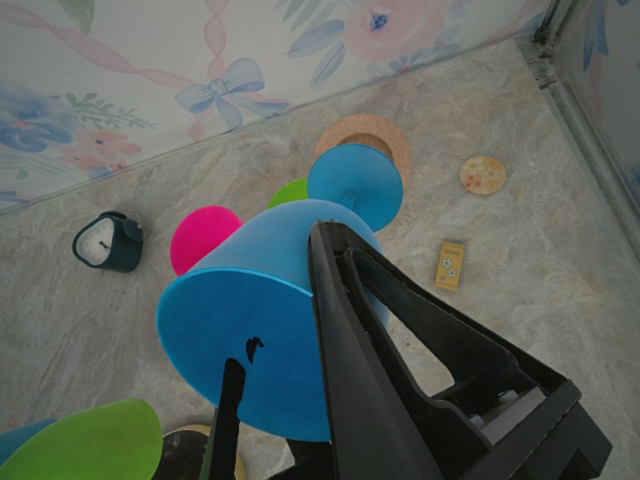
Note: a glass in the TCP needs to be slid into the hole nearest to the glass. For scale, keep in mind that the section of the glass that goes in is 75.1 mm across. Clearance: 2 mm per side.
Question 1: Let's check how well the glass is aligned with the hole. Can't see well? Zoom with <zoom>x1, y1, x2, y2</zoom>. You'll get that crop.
<zoom>220, 150, 550, 480</zoom>
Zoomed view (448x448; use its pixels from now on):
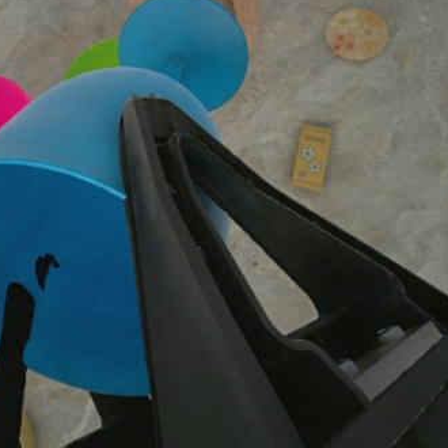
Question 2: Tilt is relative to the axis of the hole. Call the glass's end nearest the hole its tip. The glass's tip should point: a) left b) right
a
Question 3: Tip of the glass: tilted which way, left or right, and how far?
10° to the right
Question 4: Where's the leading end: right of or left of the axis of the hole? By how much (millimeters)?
6.2 mm left
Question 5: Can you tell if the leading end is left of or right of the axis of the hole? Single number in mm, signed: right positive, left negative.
-6.2
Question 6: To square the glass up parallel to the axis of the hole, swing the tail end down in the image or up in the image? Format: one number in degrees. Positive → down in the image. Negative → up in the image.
-8
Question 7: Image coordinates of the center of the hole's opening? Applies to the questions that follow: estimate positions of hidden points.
(191, 22)
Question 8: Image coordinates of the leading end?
(181, 57)
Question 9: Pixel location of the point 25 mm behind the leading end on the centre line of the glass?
(171, 74)
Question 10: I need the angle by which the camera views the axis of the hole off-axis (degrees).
9
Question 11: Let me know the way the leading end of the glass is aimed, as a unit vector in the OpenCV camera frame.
[0.28, -0.48, 0.83]
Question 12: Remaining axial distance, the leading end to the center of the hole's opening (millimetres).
Can't tell exactly from nearly end-on: about 140 to 181 mm. A side view would help.
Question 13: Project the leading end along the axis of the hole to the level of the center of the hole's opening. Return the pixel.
(184, 18)
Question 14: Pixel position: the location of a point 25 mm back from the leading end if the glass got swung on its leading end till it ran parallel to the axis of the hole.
(179, 68)
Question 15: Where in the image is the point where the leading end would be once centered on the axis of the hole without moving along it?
(191, 63)
